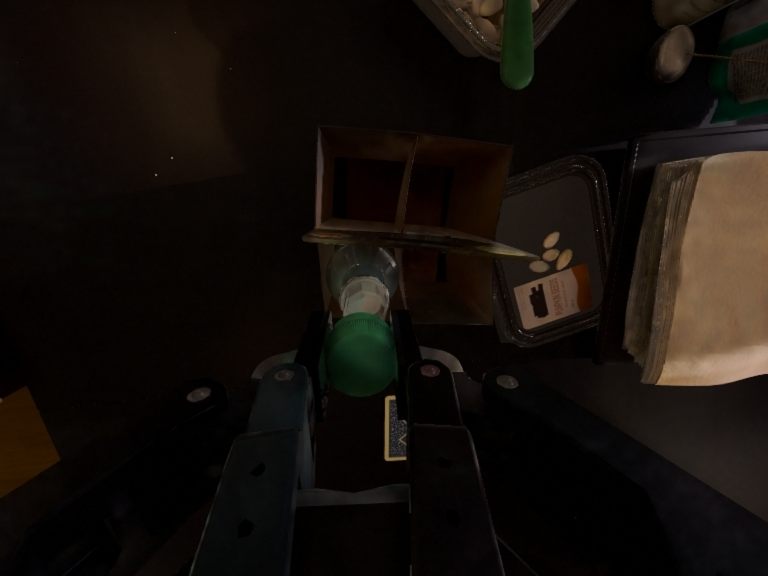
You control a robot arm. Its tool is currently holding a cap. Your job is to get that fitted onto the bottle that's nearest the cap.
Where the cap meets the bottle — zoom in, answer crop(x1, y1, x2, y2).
crop(310, 270, 430, 390)
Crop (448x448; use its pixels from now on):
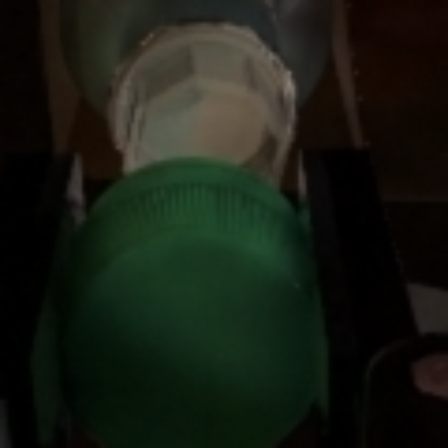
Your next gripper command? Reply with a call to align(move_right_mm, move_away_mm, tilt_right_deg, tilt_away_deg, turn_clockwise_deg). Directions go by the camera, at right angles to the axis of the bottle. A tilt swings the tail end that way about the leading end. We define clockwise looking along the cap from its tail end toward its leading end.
align(2.3, -3.9, 1, 0, 0)
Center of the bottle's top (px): [206, 155]
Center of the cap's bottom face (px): [192, 266]
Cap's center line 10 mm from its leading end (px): [191, 312]
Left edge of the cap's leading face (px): [73, 272]
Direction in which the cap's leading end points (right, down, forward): [-0.06, -0.28, 0.96]
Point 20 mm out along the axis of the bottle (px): [211, 221]
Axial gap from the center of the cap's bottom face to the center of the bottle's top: 22.5 mm
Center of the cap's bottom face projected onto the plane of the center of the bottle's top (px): [190, 186]
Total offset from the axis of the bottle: 4.5 mm
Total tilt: 1°
